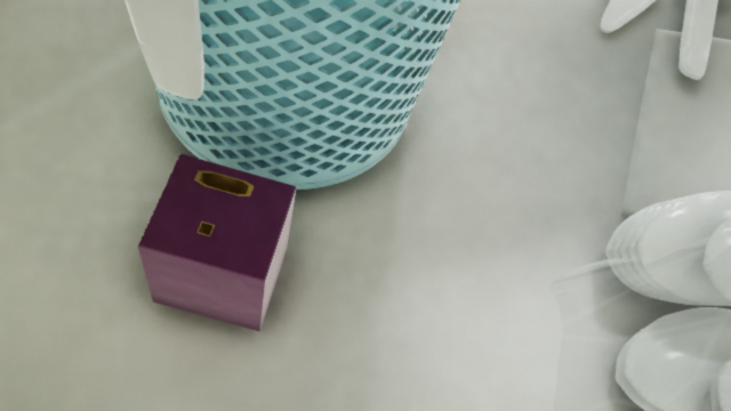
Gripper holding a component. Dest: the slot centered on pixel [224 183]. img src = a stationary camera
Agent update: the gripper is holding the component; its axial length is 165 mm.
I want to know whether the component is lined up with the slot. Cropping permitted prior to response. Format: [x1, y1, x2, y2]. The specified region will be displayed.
[50, 0, 330, 280]
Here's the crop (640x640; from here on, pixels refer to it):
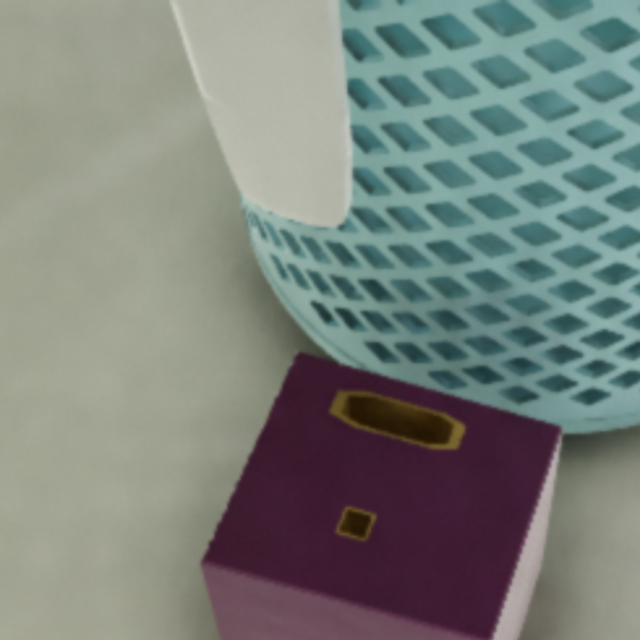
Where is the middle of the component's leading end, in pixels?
(299, 212)
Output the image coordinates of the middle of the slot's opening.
(397, 419)
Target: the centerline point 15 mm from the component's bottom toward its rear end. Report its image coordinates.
(276, 117)
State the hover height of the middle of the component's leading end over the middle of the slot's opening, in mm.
33
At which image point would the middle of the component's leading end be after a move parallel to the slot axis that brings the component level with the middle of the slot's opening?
(319, 410)
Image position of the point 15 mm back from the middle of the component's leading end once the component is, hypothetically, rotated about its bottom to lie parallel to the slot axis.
(286, 90)
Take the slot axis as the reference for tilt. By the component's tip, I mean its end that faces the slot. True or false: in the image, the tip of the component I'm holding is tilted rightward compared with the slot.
True
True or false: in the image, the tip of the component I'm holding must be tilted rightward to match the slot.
False
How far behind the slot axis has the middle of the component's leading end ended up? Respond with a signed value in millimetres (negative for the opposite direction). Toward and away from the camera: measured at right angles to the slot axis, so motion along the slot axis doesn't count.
2
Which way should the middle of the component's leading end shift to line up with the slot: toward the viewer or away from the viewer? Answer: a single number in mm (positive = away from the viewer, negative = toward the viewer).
-2
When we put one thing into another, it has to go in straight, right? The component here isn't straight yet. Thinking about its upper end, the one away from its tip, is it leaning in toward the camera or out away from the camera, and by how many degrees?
In toward the camera, 10 degrees.
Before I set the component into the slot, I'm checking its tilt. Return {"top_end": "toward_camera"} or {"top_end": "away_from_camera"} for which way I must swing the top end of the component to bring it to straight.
{"top_end": "away_from_camera"}
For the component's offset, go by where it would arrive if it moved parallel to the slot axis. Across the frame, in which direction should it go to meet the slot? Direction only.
right
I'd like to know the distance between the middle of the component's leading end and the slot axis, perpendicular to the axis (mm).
8
